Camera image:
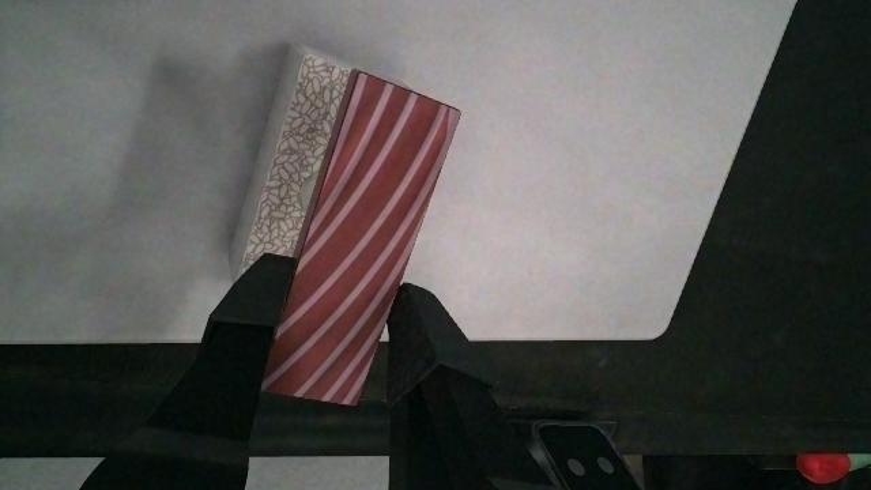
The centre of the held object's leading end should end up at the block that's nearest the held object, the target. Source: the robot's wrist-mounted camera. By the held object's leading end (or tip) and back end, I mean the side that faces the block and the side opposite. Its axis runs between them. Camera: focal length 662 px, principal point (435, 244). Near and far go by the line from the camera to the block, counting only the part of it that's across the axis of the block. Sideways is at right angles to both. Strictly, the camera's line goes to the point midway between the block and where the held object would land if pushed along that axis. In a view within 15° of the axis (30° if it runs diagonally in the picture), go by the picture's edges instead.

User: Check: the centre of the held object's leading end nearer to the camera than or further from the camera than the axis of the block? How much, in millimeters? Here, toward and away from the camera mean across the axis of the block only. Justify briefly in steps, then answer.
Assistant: Leading end at (351, 239), block at (327, 197)
Gap along the axis ≈ 32.1 mm
Pushed straight on, it lands at (324, 192)
Its miss has a component of 5.8 px nearer to the camera
Scale that way ≈ 3.29 px/mm
Offset = 5.8 / 3.29 = 1.8 mm
Answer: Nearer, 1.8 mm
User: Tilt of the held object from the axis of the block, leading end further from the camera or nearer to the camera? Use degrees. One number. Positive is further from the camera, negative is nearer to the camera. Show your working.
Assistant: If it were straight, the held object would be seen about 28° from end-on
It's seen about 20° from end-on
Its back end leans 28 - 20 = 8° nearer to the camera, so its leading end points further from the camera
Answer: 8
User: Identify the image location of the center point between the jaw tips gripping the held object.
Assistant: (343, 274)
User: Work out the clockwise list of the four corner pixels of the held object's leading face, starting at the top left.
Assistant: (351, 66), (451, 102), (351, 388), (256, 370)
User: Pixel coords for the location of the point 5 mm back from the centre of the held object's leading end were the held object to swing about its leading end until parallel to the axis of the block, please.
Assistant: (356, 248)
